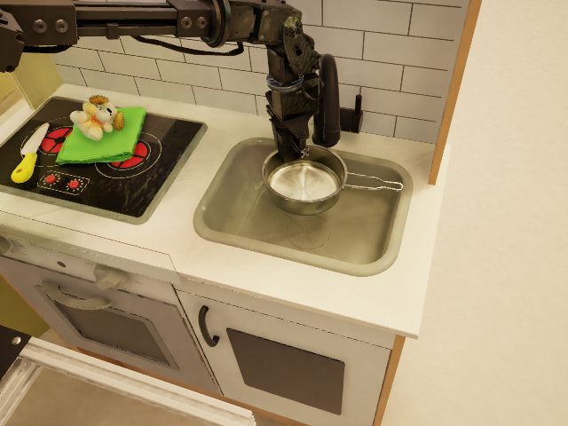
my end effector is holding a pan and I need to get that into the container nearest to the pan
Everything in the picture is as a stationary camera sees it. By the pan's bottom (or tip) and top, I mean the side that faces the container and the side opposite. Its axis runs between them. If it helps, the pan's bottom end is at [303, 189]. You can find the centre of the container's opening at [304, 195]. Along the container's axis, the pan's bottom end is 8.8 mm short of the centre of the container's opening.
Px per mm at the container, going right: 0.8
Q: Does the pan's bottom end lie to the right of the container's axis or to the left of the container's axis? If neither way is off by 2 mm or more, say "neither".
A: neither
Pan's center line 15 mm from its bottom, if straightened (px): [303, 180]
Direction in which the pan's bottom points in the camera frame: [-0.01, 0.67, 0.74]
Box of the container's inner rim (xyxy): [192, 137, 409, 271]
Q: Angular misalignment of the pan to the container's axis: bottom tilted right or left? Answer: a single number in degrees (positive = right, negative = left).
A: -4.2
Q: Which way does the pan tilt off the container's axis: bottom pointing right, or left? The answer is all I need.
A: Left
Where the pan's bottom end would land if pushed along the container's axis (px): [303, 194]
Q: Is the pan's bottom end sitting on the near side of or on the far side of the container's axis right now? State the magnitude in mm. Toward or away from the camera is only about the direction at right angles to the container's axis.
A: 2.1 mm to the far side
